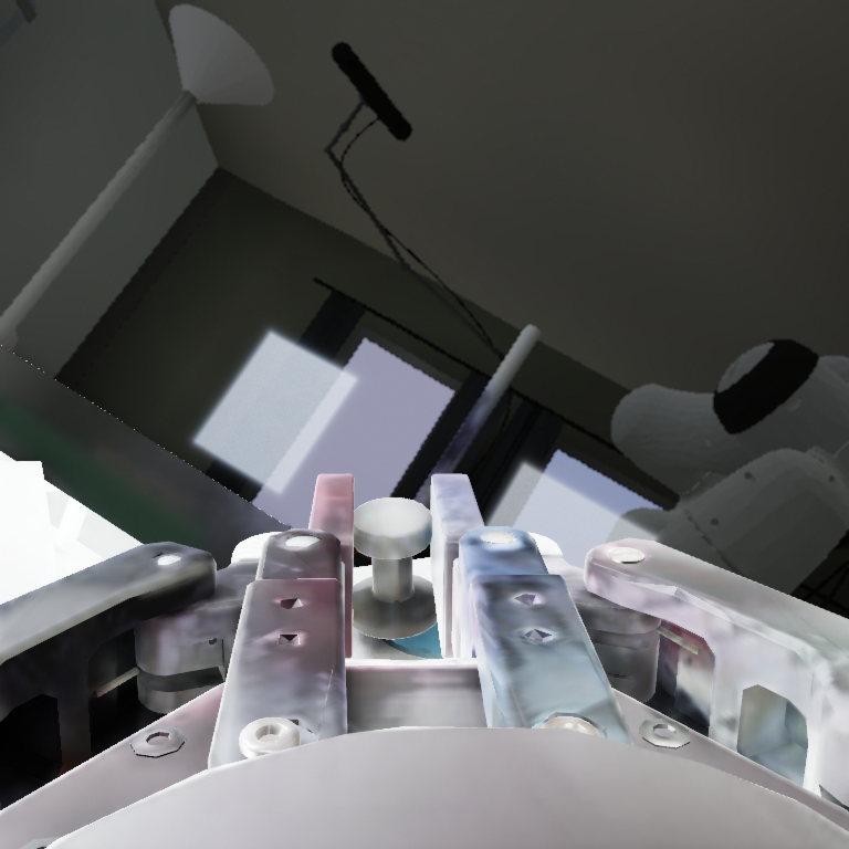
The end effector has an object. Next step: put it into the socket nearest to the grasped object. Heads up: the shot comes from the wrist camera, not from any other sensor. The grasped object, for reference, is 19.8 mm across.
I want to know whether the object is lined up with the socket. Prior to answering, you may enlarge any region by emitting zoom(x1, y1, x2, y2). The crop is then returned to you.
zoom(200, 440, 520, 760)
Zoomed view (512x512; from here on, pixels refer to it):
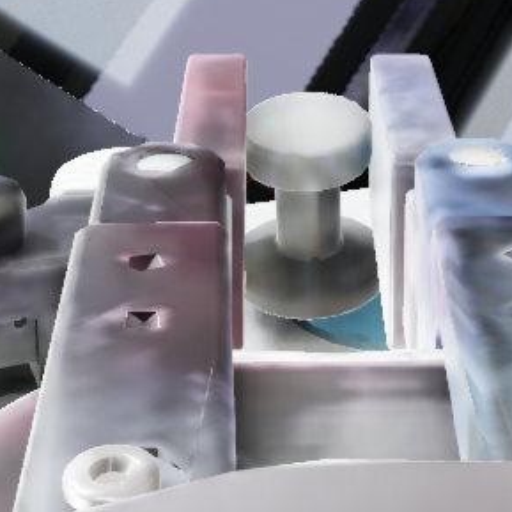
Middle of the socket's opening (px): (358, 291)
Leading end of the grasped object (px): (310, 274)
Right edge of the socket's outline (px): (436, 309)
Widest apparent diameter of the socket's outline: 159 px
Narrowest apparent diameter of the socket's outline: 91 px
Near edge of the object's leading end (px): (298, 323)
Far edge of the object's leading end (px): (320, 230)
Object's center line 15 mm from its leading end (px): (307, 171)
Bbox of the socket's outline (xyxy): [280, 245, 435, 342]
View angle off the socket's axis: 56°
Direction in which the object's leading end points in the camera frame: [0.01, 0.92, 0.39]
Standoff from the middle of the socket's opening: 4.0 mm
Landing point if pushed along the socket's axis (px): (304, 300)
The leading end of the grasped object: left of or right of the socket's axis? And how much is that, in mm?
6.4 mm left
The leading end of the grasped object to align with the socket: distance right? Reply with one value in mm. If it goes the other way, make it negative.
6.4
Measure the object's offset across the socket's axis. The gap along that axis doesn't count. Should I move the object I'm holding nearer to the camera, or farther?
I should move it farther.
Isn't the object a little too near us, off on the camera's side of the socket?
Yes
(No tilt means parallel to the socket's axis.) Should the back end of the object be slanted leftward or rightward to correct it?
It should be slanted rightward.
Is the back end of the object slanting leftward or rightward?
It slants leftward.
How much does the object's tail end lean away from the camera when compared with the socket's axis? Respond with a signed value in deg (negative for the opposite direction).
-2
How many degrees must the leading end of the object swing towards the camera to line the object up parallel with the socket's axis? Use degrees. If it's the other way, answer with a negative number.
2
